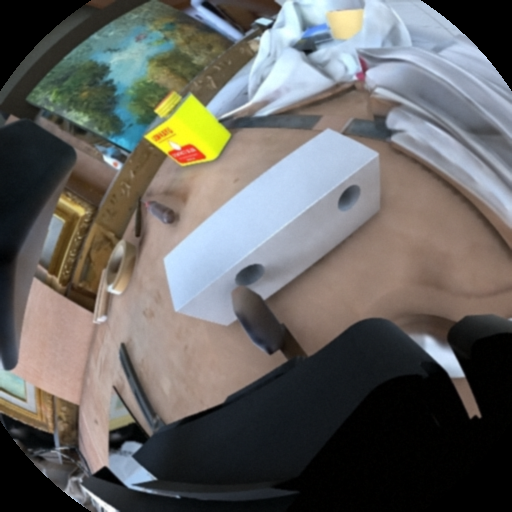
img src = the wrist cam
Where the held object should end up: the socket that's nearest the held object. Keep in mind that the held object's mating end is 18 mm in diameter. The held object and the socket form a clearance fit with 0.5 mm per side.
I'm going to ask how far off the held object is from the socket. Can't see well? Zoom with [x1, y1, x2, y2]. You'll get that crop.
[170, 230, 340, 400]
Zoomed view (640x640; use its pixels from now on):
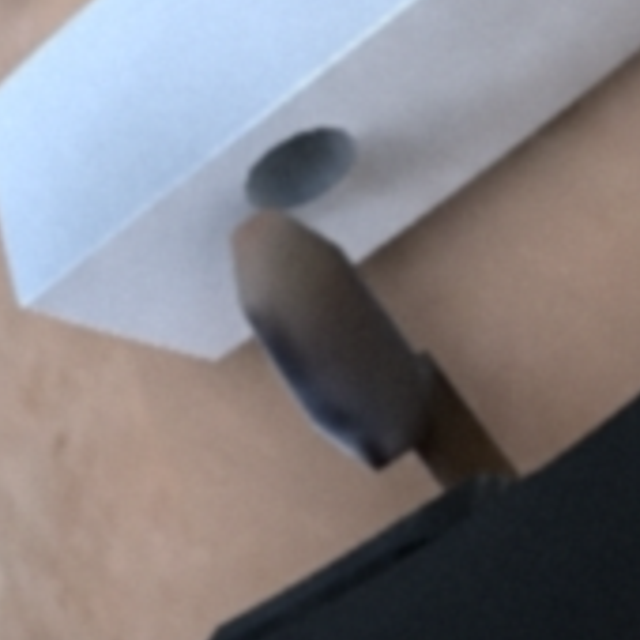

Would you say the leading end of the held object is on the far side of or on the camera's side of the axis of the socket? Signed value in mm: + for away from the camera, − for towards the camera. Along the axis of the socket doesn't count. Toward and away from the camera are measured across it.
2.5

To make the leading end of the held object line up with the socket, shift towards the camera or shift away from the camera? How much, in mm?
Towards, 2.5 mm

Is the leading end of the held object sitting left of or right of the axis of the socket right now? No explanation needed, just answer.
Left

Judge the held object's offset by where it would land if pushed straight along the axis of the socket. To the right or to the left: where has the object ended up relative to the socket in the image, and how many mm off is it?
To the left, 10.4 mm

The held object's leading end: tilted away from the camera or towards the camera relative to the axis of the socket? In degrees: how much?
Towards, 10.9°

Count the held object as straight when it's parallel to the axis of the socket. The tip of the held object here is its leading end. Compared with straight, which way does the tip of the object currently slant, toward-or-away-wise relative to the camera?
Toward the camera

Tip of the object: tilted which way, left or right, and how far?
7.1° to the left

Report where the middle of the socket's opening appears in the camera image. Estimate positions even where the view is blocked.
(301, 171)

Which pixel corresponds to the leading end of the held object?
(254, 226)

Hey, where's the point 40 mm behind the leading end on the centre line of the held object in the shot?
(407, 443)

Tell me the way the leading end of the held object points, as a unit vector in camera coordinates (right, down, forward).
[-0.56, -0.72, 0.42]

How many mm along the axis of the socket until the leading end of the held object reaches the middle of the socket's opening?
3.4 mm

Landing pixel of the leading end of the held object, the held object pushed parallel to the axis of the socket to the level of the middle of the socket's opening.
(246, 209)

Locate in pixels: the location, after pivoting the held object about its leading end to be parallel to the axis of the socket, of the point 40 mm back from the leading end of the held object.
(371, 457)
